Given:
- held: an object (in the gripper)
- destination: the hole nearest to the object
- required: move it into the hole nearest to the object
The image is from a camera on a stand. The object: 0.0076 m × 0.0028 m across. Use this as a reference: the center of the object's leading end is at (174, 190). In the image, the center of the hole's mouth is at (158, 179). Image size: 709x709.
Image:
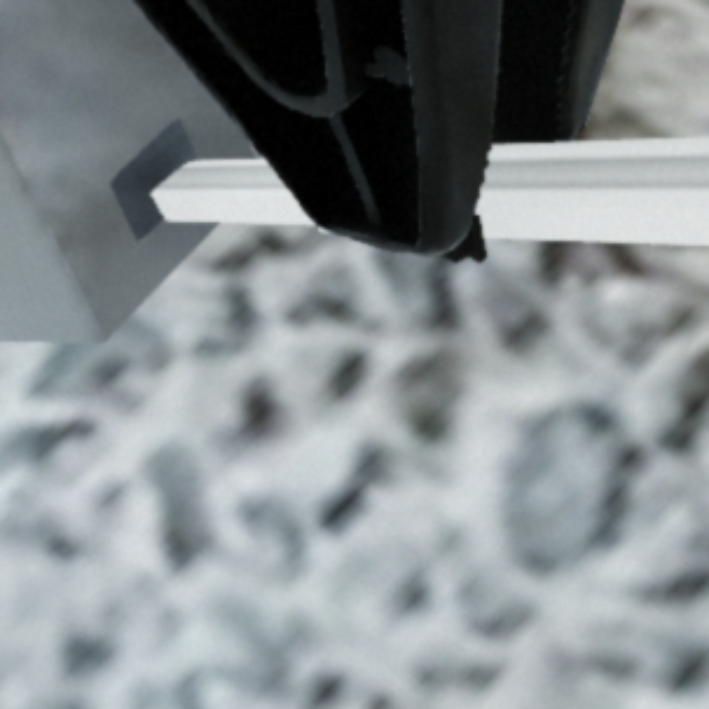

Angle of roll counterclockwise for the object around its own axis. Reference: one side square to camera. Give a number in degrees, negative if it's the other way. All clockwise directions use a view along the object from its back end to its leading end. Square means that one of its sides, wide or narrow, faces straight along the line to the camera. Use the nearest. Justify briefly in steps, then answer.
Across its leading end, its midline runs from (167, 178) to (181, 203)
Square to the camera, that would run from (174, 175) to (174, 206)
So it's rolled about 35° counterclockwise
=> 35
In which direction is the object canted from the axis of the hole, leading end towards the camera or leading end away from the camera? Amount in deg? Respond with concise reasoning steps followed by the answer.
If it were straight, the object would be seen about 48° from end-on
It's seen about 34° from end-on
Its back end leans 48 - 34 = 14° towards the camera, so its leading end points away from the camera
=> 14° away
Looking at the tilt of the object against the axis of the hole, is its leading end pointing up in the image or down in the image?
up
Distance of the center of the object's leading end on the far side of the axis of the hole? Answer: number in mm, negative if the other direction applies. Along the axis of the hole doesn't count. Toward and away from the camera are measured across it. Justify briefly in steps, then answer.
Leading end at (174, 190), hole at (158, 179)
Gap along the axis ≈ 0.9 mm
Pushed straight in, it lands at (167, 191)
Its miss has a component of 7.9 px away from the camera
Scale that way ≈ 7.32 px/mm
Offset = 7.9 / 7.32 = 1.1 mm
=> 1.1
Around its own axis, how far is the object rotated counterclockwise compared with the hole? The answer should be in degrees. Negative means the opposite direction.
2
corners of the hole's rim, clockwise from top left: (108, 181), (178, 115), (205, 176), (138, 243)
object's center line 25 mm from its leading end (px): (352, 190)
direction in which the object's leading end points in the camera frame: [-0.50, -0.14, 0.85]
